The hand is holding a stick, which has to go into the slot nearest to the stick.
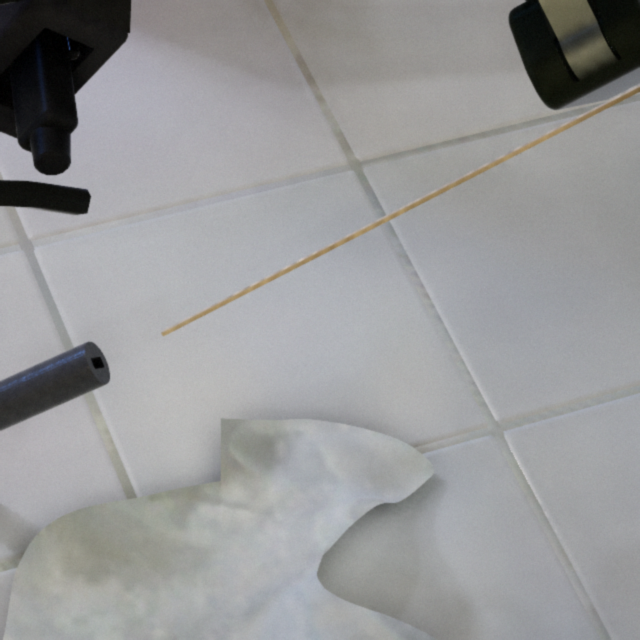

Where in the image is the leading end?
[164, 332]
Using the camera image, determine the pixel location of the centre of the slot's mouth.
[97, 362]
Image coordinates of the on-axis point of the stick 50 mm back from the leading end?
[324, 250]
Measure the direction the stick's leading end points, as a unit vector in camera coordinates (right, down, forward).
[-0.84, 0.42, 0.34]
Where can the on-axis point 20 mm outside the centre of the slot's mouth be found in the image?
[161, 334]
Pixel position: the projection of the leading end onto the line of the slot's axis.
[174, 328]
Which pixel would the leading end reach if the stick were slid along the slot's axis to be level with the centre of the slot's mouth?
[85, 367]
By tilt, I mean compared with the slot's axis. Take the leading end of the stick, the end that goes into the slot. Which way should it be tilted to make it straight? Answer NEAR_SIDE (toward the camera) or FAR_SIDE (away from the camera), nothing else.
NEAR_SIDE
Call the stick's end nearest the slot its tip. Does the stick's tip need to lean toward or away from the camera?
It needs to lean toward the camera.
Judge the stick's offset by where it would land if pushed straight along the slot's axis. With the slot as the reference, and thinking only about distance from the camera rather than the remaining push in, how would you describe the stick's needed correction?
Further from the camera
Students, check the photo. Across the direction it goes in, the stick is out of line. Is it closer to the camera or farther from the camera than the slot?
Closer
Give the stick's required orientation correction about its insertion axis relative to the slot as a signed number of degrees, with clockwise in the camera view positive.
13°
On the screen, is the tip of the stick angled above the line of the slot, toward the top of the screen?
No
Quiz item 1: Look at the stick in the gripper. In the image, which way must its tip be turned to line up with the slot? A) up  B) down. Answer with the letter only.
A
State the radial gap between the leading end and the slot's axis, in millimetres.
8.5 mm
